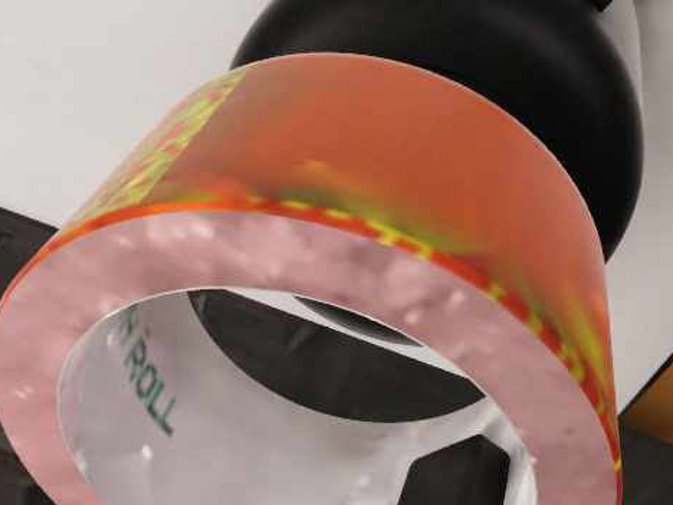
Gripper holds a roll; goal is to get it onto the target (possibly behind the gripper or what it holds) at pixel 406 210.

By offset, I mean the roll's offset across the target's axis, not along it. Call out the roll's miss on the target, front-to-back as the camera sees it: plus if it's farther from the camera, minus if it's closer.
-8.7 mm

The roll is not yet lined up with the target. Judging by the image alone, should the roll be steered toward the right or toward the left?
Toward the right
